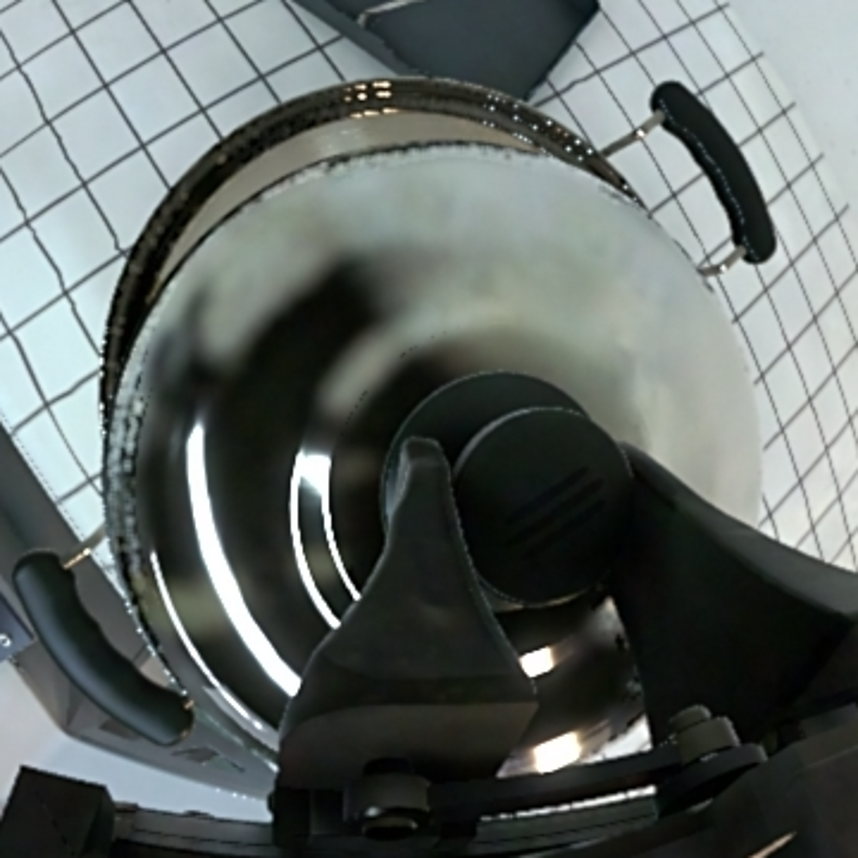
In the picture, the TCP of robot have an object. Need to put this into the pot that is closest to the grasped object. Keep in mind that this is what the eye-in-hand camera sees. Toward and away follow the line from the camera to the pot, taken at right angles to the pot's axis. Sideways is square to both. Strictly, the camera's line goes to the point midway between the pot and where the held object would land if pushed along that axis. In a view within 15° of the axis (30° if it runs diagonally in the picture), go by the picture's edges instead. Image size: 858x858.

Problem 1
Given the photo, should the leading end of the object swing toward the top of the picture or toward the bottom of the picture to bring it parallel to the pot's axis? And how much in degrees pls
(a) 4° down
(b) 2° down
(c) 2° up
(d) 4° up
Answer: d
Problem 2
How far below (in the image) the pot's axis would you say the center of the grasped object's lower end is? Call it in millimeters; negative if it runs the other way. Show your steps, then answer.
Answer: Leading end at (458, 479), pot at (438, 393)
Gap along the axis ≈ 24.6 mm
Pushed straight in, it lands at (436, 466)
Its miss has a component of 69.4 px toward the bottom of the picture
Scale that way ≈ 2.99 px/mm
Offset = 69.4 / 2.99 = 23.2 mm
=> 23.2
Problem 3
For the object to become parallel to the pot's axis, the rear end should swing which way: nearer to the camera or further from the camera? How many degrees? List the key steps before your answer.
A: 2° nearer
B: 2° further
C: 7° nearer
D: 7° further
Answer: If it were straight, the object would be seen about 21° from end-on
It's seen about 14° from end-on
Its rear end leans 21 - 14 = 7° nearer to the camera, so its leading end points further from the camera
=> D
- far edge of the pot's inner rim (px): (678, 489)
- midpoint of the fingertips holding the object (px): (518, 477)
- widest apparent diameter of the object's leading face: 657 px
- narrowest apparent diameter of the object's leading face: 636 px
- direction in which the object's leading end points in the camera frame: [0.02, 0.13, 0.99]
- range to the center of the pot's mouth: 20.7 cm
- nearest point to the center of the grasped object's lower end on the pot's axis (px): (461, 397)
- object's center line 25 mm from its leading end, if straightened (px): (487, 497)
